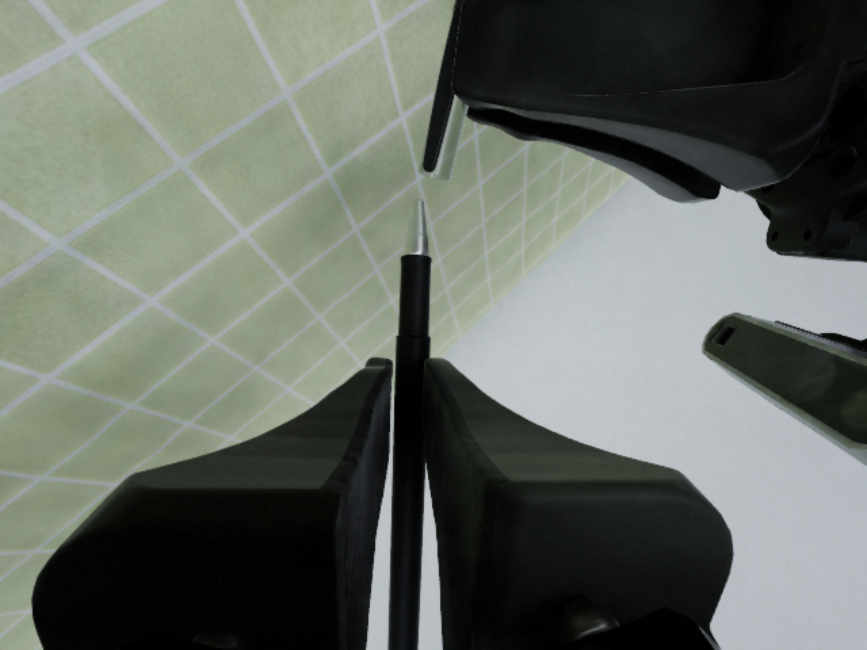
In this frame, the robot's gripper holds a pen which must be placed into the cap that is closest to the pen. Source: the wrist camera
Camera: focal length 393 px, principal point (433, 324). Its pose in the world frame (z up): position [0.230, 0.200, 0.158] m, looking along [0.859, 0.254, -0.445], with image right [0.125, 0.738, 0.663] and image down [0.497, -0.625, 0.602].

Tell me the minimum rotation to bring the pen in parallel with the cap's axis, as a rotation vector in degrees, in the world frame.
[12, 14, 5]
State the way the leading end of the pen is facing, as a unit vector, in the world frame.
[-0.49, 0.65, -0.58]
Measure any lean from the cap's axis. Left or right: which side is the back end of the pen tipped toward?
Right
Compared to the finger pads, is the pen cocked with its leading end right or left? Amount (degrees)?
0°
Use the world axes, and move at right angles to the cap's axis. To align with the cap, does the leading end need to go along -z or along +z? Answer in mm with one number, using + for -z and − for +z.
1
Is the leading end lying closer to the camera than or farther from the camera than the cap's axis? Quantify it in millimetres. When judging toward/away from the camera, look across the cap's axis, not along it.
Hard to tell from this view: somewhere between 11 mm closer and 5 mm farther. A closer look or another angle would help.
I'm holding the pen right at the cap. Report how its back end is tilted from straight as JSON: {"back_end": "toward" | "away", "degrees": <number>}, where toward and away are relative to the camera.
{"back_end": "toward", "degrees": 16}
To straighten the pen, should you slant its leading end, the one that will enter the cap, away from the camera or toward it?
toward
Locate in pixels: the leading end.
(417, 200)
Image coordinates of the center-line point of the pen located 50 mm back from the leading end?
(411, 385)
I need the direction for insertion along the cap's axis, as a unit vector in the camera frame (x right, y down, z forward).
[0.23, -0.94, -0.25]
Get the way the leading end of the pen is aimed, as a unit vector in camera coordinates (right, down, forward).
[0.03, -1.00, 0.01]
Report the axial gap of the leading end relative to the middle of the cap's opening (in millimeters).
8 mm
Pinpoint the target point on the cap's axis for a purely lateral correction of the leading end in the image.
(427, 204)
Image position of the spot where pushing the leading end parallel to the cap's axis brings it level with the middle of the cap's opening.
(424, 171)
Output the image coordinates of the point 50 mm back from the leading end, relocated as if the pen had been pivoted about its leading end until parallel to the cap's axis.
(381, 368)
